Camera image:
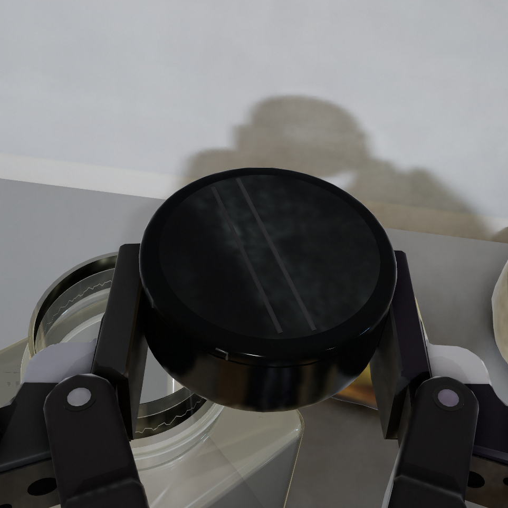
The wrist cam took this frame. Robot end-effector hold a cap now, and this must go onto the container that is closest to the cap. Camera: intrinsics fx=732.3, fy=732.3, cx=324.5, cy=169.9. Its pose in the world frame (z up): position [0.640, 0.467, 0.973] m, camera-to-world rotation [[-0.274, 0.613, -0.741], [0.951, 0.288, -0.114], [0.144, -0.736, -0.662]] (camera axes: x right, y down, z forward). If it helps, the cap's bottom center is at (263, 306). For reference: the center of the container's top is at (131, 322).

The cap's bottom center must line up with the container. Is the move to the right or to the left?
left

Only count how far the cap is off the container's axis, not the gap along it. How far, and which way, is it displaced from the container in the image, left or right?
31.0 mm right

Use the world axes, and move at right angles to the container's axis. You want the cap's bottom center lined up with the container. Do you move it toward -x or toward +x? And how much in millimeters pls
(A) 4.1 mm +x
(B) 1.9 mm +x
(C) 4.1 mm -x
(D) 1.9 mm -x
B

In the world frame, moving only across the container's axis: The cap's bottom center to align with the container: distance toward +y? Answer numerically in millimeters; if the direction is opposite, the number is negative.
-32.7

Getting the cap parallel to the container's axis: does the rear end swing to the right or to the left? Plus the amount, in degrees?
0°

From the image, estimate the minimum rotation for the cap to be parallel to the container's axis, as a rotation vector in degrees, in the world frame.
[0, 1, 0]

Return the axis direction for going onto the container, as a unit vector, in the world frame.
[0.00, 0.00, -1.00]

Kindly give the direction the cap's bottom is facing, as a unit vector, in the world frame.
[0.03, 0.01, -1.00]

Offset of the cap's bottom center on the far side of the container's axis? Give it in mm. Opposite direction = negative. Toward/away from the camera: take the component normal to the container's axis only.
-10.3

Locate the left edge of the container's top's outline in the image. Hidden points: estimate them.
(28, 322)

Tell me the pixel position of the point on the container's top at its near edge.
(120, 412)

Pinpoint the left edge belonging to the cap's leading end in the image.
(140, 304)

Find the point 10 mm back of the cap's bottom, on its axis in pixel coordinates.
(267, 277)

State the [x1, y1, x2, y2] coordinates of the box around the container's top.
[28, 249, 228, 411]

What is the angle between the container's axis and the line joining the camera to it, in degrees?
36

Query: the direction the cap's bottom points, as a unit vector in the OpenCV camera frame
[-0.15, 0.75, 0.64]

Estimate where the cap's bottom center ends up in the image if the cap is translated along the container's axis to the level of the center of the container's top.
(255, 357)

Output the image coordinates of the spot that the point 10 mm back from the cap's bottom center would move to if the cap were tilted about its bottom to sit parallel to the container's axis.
(267, 278)

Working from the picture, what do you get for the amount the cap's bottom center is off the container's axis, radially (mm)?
32.7
